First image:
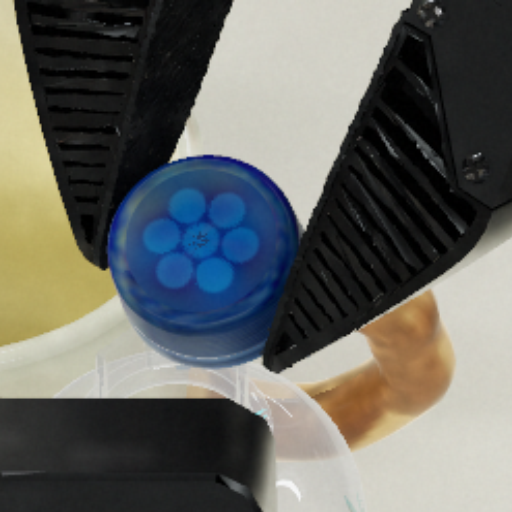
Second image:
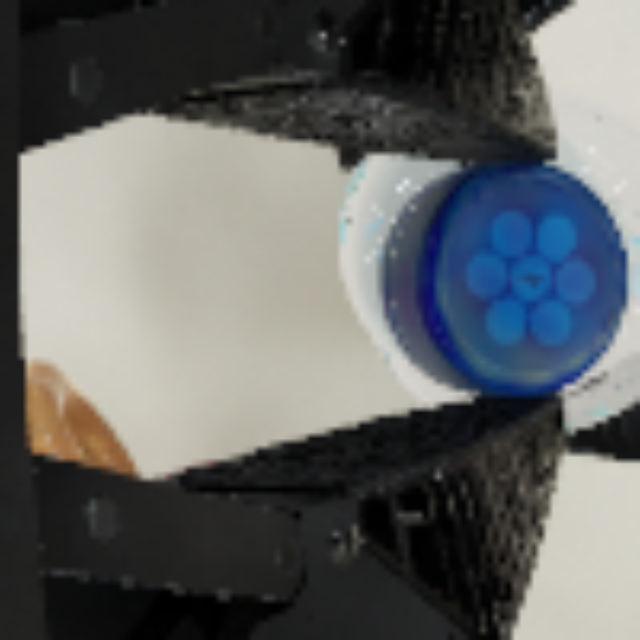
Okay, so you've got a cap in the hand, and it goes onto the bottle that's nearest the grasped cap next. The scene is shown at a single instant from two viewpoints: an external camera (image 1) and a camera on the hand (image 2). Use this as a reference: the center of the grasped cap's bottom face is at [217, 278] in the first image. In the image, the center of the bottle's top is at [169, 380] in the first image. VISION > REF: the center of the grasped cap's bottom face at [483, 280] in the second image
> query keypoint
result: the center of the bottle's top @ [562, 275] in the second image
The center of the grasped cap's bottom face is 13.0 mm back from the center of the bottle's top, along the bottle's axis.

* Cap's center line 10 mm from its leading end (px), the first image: [207, 255]
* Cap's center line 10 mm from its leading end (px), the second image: [511, 279]
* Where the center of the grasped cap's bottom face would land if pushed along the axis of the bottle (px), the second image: [474, 275]
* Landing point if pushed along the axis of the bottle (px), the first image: [220, 326]

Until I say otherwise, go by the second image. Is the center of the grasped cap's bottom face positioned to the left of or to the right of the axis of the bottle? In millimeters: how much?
13.2 mm left

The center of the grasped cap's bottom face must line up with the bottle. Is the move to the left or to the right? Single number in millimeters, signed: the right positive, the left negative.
13.2

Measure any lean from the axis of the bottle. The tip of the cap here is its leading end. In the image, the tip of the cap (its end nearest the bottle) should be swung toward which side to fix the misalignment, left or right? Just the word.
right

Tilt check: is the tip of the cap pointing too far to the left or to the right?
left

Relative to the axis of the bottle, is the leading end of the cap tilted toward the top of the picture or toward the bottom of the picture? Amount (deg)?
3° down

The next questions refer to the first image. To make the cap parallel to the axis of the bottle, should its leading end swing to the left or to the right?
Left

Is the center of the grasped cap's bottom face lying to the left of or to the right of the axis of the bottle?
Right
